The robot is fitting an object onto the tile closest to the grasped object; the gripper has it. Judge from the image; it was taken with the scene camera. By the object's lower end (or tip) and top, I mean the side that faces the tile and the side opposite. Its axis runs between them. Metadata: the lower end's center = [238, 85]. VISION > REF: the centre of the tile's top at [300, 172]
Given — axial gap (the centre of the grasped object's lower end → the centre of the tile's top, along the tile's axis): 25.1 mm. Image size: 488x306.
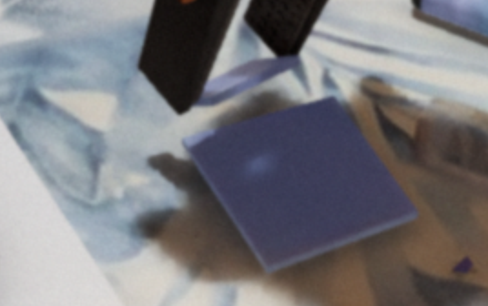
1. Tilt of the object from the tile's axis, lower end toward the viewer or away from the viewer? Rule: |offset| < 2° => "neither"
toward
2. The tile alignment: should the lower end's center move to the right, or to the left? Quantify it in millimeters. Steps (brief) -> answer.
Lower end at [238, 85], tile at [300, 172]
Gap along the axis ≈ 25.1 mm
Pushed straight on, it lands at [239, 144]
Its miss has a component of 61.0 px to the left
Scale that way ≈ 3.12 px/mm
Offset = 61.0 / 3.12 = 19.6 mm
=> right, 19.6 mm
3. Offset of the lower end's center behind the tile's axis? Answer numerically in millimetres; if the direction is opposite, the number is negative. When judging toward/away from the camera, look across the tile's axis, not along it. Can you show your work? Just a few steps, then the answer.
Lower end at [238, 85], tile at [300, 172]
Gap along the axis ≈ 25.1 mm
Pushed straight on, it lands at [239, 144]
Its miss has a component of 28.2 px away from the viewer
Scale that way ≈ 2.11 px/mm
Offset = 28.2 / 2.11 = 13.4 mm
=> +13.4
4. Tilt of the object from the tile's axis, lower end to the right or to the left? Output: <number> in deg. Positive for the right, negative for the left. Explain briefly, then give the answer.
Lower end at [238, 85]
10 mm back along its center line: [228, 55]
If it were straight, that would be at [237, 60]
The difference has a component of 9.5 px to the left
At about 3.26 px/mm, that's 9.5 / 3.26 = 2.9 mm
Its top leans asin(2.9 / 10) = 17° that way, so its lower end points to the right
=> +17
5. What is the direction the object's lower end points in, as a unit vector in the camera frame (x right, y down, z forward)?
[0.27, 0.92, 0.27]
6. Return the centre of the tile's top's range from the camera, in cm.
39.7 cm
